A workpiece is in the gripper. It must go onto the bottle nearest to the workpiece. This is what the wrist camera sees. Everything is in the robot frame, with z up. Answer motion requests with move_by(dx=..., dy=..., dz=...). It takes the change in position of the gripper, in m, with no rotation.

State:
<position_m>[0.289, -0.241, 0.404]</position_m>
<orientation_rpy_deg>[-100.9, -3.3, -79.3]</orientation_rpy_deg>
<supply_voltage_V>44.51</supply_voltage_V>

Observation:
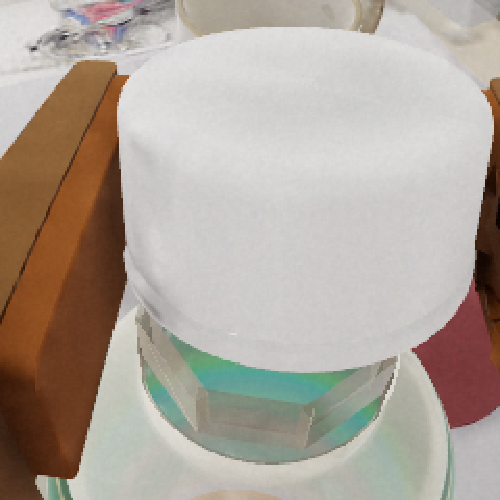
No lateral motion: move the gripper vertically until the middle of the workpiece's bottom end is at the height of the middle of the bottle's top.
move_by(dx=0.000, dy=0.000, dz=-0.004)
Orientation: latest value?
[-100.9, -3.3, -79.3]
